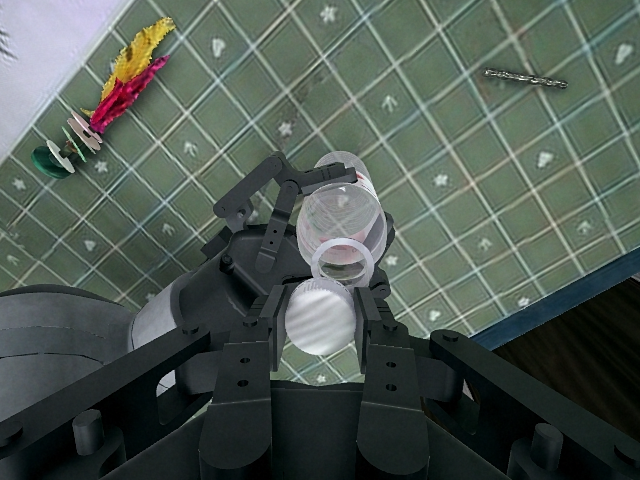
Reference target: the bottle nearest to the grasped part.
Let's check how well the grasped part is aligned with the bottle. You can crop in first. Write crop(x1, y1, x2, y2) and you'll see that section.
crop(220, 160, 420, 360)
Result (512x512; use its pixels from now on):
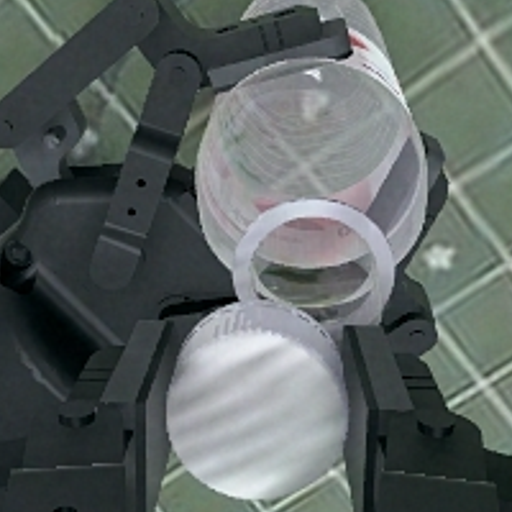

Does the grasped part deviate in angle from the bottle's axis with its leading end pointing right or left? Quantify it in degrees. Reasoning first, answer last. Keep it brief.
Leading end at (259, 380)
10 mm back along its center line: (257, 403)
If it were straight, that would be at (256, 413)
The difference has a component of 1.0 px right
At about 5.73 px/mm, that's 1.0 / 5.73 = 0.2 mm
Its tail end leans asin(0.2 / 10) = 1° that way, so its leading end points left
So: 1° left

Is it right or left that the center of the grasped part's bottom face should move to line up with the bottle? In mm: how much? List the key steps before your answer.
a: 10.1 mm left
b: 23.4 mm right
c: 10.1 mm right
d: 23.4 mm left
Leading end at (259, 380), bottle at (313, 274)
Gap along the axis ≈ 22.6 mm
Pushed straight on, it lands at (263, 317)
Its miss has a component of 48.7 px left
Scale that way ≈ 4.83 px/mm
Offset = 48.7 / 4.83 = 10.1 mm
So: c

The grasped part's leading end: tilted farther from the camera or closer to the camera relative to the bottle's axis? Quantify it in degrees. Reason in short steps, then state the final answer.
Leading end at (259, 380)
10 mm back along its center line: (257, 403)
If it were straight, that would be at (256, 413)
The difference has a component of 9.6 px closer to the camera
At about 4.72 px/mm, that's 9.6 / 4.72 = 2.0 mm
Its tail end leans asin(2.0 / 10) = 12° that way, so its leading end points farther from the camera
So: 12° farther

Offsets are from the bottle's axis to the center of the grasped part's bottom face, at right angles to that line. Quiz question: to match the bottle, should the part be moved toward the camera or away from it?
Toward it

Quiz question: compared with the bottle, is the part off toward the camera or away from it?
Away from it

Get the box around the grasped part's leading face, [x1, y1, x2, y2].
[175, 299, 343, 457]

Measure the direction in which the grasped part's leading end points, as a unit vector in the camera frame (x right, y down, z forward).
[0.03, -0.20, 0.98]

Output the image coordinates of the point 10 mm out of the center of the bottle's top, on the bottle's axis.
(314, 298)

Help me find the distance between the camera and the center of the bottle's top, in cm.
17.5 cm
